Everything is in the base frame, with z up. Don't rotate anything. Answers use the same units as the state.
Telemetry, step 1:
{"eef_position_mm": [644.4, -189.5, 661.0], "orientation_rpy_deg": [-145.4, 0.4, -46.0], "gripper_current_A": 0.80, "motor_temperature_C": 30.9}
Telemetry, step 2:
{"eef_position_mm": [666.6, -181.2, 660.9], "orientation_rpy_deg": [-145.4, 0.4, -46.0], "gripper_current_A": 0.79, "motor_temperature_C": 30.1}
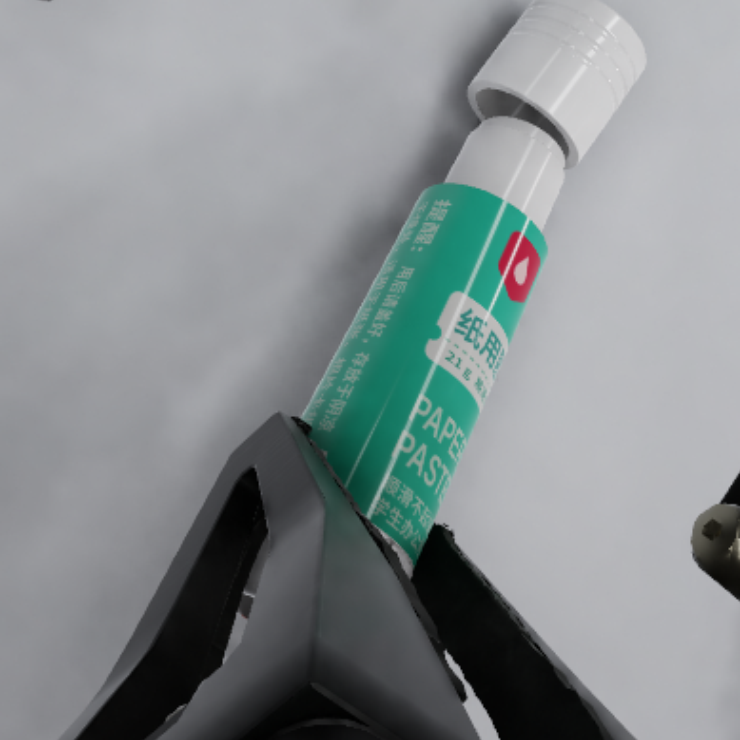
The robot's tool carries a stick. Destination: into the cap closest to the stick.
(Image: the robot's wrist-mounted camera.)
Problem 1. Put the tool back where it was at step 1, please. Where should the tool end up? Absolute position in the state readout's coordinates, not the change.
[644.4, -189.5, 661.0]

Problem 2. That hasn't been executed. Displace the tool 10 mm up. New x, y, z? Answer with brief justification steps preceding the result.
Now at [666.6, -181.2, 660.9]
Move by [0.0, 0.0, 10.0]
x: 666.6 + 0.0 = 666.6
y: -181.2 + 0.0 = -181.2
z: 660.9 + 10.0 = 670.9
Final answer: [666.6, -181.2, 670.9]
